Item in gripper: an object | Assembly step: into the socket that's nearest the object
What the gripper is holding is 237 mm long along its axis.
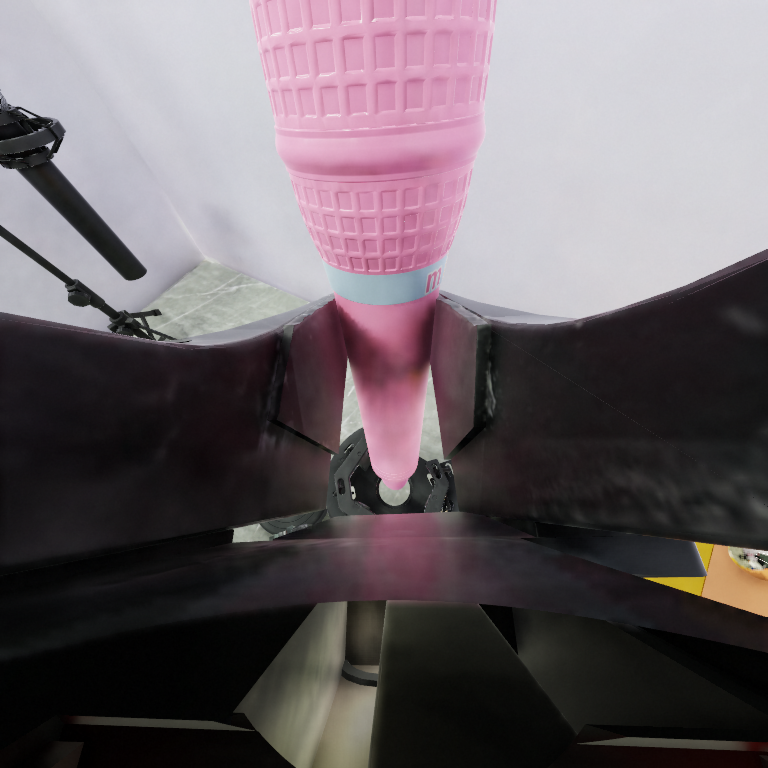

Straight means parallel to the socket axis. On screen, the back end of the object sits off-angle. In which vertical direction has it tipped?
Up
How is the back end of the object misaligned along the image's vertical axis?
Tilted up
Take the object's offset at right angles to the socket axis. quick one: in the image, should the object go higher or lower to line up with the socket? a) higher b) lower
b
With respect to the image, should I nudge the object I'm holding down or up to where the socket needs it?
down
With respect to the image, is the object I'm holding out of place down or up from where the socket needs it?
up
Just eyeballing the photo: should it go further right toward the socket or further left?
It should go further left.
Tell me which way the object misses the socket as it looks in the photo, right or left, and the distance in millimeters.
Right, 1.8 millimeters
